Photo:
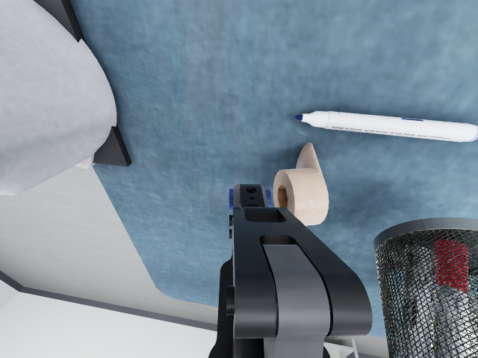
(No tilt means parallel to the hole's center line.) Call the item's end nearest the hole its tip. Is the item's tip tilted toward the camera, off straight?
Yes.
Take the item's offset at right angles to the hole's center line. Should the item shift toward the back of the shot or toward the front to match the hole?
Toward the back
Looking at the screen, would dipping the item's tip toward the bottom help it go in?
No
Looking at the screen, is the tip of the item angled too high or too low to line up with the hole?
Too low
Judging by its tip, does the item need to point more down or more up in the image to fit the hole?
up
